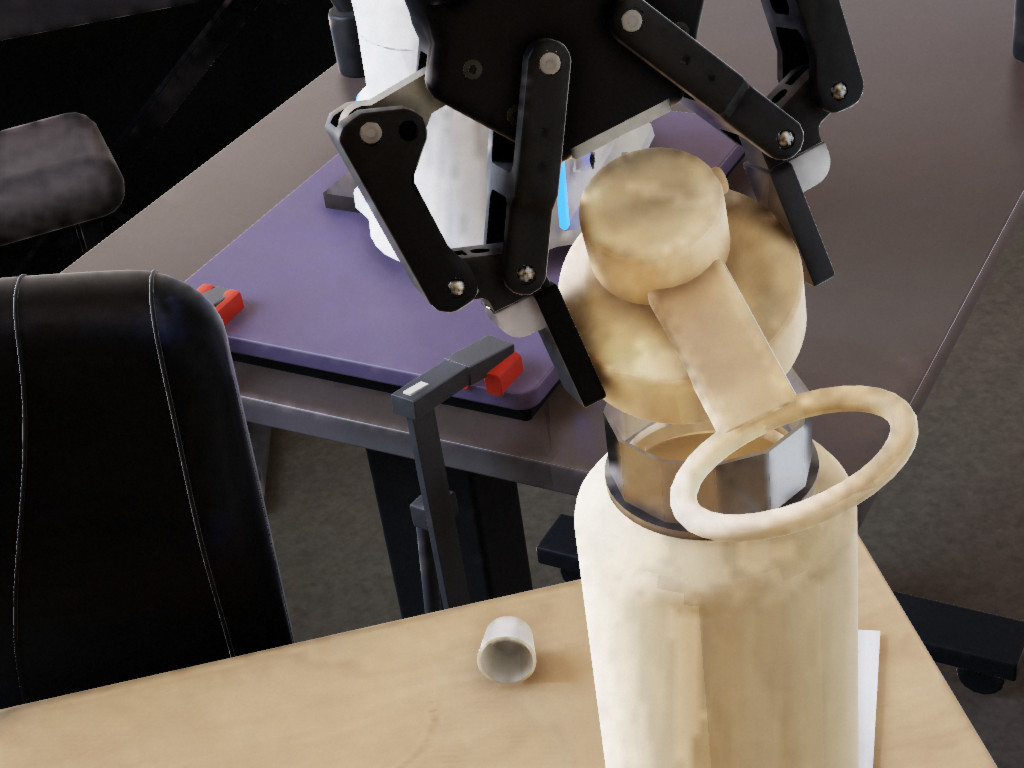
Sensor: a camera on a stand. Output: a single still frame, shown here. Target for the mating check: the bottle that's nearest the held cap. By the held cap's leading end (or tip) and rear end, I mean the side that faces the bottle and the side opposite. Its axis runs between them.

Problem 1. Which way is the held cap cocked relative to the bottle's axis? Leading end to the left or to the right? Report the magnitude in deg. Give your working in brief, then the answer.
Leading end at (686, 324)
30 mm back along its center line: (675, 265)
If it were straight, that would be at (680, 236)
The difference has a component of 6.8 px to the left
At about 3.53 px/mm, that's 6.8 / 3.53 = 1.9 mm
Its rear end leans asin(1.9 / 30) = 4° that way, so its leading end points to the right
Answer: Right, 4°

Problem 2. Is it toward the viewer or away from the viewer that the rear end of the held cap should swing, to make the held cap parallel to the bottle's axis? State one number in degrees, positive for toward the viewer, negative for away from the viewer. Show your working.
If it were straight, the held cap would be seen about 58° from end-on
It's seen about 34° from end-on
Its rear end leans 58 - 34 = 24° toward the viewer, so its leading end points away from the viewer
Answer: -24

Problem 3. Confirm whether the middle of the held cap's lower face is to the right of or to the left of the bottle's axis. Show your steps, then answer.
Leading end at (686, 324), bottle at (706, 403)
Gap along the axis ≈ 30.3 mm
Pushed straight on, it lands at (693, 406)
Its miss has a component of 13.3 px to the left
Scale that way ≈ 3.27 px/mm
Offset = 13.3 / 3.27 = 4.1 mm
Answer: Left
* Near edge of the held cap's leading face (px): (697, 425)
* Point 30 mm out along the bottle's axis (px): (700, 321)
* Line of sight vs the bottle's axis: 55°
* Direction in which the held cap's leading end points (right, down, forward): [0.19, 0.52, 0.83]
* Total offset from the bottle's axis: 4.3 mm
